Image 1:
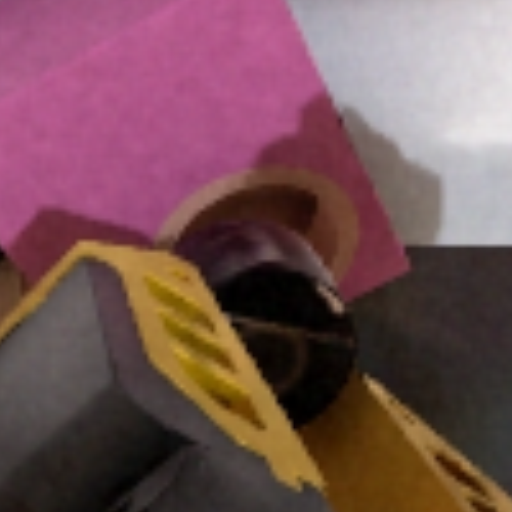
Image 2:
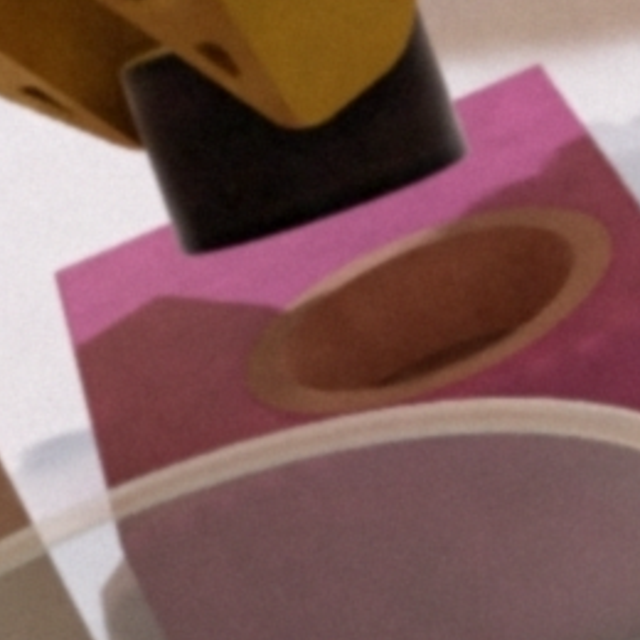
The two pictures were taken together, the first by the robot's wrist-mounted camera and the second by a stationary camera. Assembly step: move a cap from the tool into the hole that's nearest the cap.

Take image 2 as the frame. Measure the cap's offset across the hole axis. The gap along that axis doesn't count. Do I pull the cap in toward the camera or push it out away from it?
Pull it in toward the camera, 4.5 mm.
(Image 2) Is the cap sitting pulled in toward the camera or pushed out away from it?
Pushed out away from the camera, 4.5 mm.
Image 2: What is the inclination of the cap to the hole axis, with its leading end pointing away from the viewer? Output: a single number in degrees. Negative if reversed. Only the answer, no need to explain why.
-15.6
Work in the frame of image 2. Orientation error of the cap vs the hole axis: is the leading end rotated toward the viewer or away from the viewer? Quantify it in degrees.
toward, 15.6°
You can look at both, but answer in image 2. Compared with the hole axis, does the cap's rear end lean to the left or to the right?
right
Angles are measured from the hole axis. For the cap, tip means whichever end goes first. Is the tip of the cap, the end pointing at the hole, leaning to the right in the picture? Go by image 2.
No
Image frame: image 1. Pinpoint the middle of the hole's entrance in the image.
(255, 254)
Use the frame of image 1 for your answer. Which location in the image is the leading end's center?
(238, 300)
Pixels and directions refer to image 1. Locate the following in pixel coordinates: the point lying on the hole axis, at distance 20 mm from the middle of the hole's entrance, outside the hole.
(288, 331)
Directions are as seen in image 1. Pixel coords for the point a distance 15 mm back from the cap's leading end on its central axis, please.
(257, 344)
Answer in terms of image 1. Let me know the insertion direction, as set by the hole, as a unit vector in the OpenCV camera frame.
[-0.20, -0.61, 0.77]
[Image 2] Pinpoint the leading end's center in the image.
(325, 203)
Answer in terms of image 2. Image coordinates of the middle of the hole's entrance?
(426, 306)
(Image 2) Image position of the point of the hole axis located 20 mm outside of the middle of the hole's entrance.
(354, 133)
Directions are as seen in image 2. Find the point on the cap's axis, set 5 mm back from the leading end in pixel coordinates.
(309, 156)
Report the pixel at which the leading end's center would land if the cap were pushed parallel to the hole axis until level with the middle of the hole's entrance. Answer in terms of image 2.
(371, 311)
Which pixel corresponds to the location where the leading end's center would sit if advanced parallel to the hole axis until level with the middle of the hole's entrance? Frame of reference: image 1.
(219, 252)
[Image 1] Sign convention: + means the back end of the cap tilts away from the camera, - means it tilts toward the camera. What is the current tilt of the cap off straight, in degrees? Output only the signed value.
-15.8
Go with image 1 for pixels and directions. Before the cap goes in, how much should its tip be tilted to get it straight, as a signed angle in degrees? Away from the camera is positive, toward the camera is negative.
-15.8°
